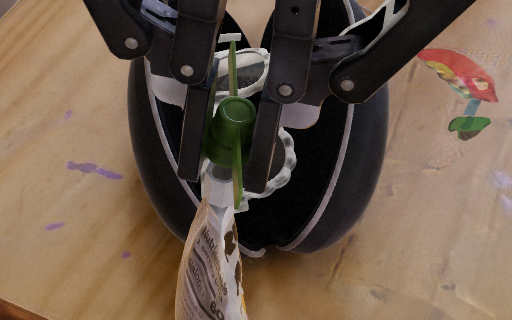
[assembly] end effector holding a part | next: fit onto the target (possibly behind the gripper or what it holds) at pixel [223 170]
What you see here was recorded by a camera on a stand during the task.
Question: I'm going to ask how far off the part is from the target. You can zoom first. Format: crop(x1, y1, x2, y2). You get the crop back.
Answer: crop(150, 60, 290, 200)
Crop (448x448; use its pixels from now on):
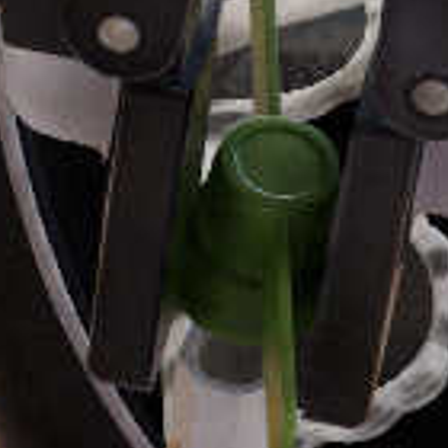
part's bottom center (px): [250, 279]
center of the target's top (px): [235, 352]
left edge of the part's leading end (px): [165, 265]
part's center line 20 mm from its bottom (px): [282, 162]
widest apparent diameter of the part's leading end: 172 px
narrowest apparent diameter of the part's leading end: 134 px
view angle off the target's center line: 44°
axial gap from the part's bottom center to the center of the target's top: 10.8 mm
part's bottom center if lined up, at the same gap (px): [243, 281]
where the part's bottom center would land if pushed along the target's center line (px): [242, 350]

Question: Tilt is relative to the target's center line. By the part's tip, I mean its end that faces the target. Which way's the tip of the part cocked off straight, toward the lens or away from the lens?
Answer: Away

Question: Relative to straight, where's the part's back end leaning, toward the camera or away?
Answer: It's leaning toward the camera.

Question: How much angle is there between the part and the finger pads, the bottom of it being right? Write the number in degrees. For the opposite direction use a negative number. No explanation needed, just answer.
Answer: -5

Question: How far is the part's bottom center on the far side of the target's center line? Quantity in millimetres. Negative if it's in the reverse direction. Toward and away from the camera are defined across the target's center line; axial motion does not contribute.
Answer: 0.4

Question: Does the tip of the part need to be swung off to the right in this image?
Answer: Yes.

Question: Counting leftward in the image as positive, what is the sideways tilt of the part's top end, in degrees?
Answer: -6°
